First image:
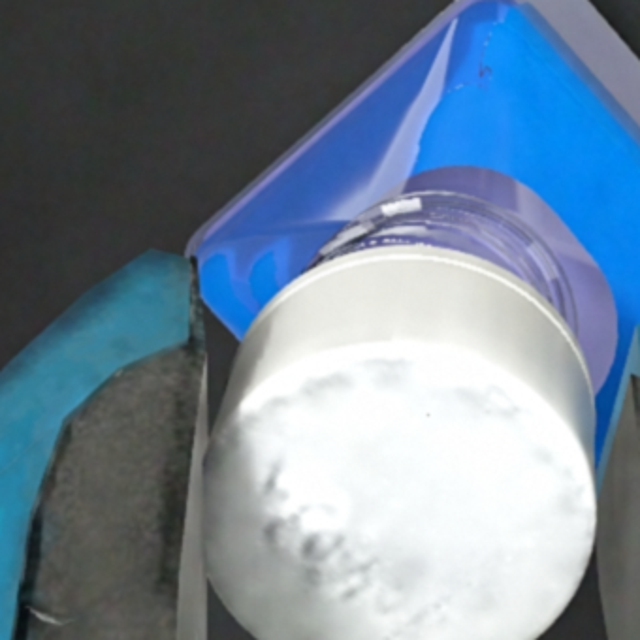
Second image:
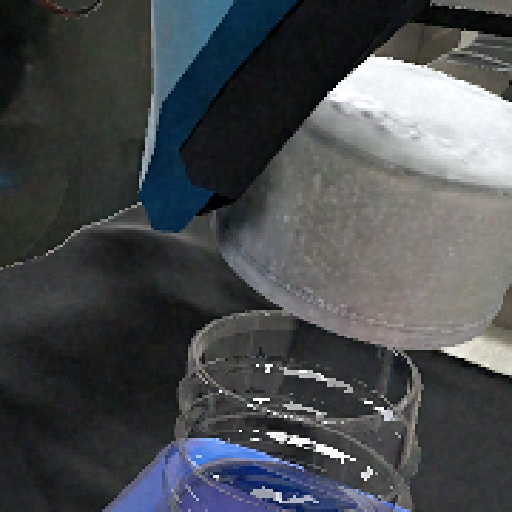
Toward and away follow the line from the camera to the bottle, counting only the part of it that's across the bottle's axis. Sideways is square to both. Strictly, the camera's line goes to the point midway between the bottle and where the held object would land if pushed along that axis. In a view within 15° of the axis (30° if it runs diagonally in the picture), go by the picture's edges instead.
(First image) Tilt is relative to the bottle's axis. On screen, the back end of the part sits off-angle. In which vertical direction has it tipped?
Down
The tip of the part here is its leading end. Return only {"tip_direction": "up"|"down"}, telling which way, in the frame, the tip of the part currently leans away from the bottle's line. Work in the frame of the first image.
{"tip_direction": "up"}
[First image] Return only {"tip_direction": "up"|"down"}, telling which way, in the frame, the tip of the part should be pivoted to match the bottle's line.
{"tip_direction": "down"}
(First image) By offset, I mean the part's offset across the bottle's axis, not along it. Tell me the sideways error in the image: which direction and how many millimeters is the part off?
Right, 4.2 mm
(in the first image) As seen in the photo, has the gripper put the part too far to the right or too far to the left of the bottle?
It has put it too far to the right.
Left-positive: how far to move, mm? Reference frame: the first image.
4.2 mm
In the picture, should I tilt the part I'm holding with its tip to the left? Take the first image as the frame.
No
